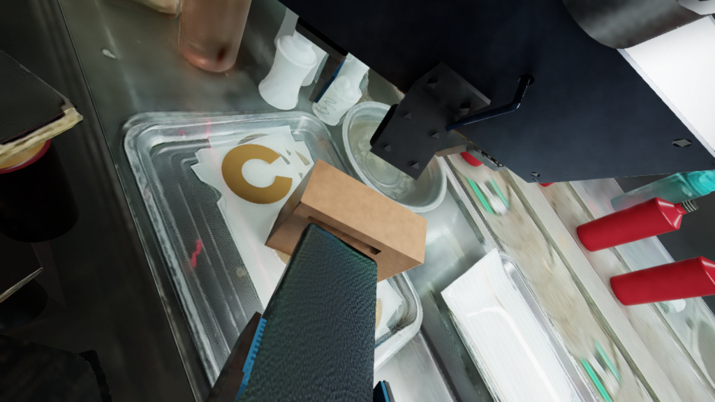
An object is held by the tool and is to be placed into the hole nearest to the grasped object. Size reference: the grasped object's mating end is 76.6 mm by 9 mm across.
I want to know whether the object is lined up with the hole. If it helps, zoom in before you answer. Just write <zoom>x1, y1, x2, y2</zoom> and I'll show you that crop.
<zoom>230, 152, 480, 402</zoom>
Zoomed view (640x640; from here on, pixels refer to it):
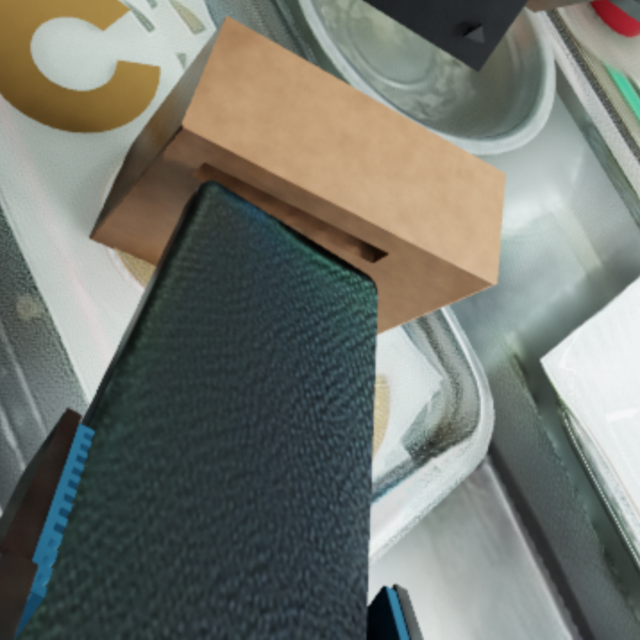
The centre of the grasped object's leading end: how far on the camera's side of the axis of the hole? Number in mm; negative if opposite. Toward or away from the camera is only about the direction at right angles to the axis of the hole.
0.4
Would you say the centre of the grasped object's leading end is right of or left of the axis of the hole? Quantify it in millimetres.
0.3 mm right
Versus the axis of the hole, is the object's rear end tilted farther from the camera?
No
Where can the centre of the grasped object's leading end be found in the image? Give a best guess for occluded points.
(288, 236)
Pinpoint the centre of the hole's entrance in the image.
(293, 215)
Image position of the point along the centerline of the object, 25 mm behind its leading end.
(278, 280)
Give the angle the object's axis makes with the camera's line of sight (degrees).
37
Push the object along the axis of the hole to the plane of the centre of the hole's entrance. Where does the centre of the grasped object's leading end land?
(294, 215)
